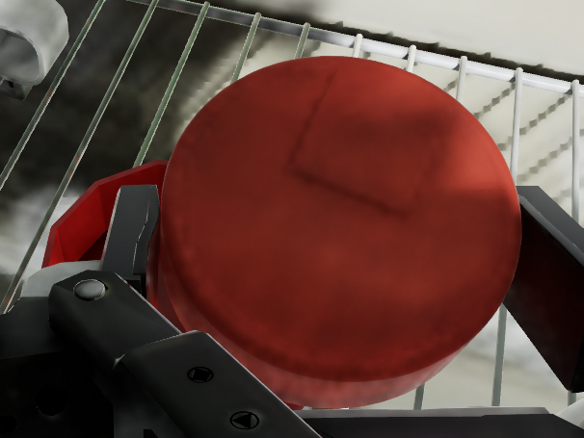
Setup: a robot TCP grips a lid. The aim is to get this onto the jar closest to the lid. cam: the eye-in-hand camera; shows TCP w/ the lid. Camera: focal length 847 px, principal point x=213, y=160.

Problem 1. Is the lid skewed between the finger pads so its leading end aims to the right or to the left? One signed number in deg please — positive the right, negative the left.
1
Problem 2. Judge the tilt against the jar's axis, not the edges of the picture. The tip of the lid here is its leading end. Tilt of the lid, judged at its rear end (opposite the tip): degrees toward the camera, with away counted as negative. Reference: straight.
11°
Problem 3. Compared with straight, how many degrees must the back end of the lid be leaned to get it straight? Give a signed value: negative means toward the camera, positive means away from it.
+11°
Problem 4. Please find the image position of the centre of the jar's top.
x=177, y=265
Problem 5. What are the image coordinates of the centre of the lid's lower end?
x=323, y=246
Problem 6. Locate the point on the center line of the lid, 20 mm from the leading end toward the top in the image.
x=338, y=205
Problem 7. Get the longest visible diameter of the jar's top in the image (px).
273 px
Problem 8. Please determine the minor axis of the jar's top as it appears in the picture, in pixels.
234 px
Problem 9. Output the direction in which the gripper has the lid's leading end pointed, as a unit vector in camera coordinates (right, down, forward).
[-0.01, 0.46, 0.89]
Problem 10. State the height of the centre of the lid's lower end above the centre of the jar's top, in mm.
11.9 mm
